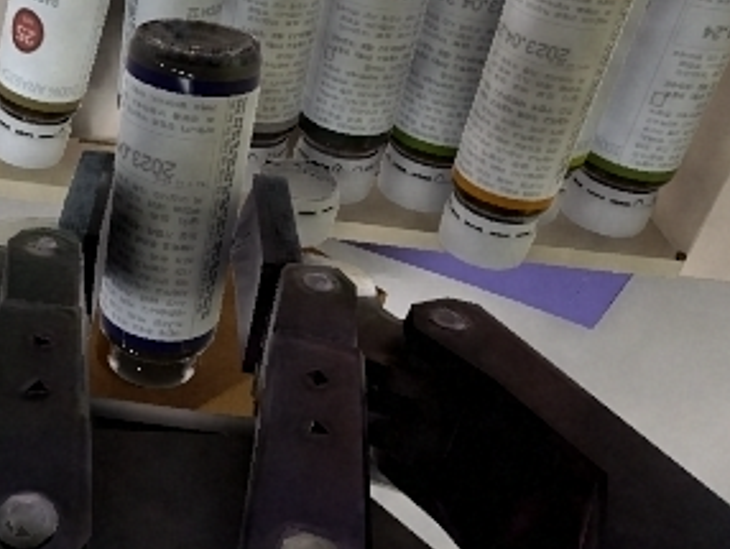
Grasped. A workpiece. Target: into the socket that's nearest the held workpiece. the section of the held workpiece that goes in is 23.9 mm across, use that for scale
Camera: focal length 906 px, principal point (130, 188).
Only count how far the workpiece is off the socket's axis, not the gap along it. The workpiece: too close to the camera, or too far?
Too close
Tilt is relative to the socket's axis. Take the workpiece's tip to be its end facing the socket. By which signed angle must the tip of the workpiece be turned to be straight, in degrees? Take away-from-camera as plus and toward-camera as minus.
+5.0°
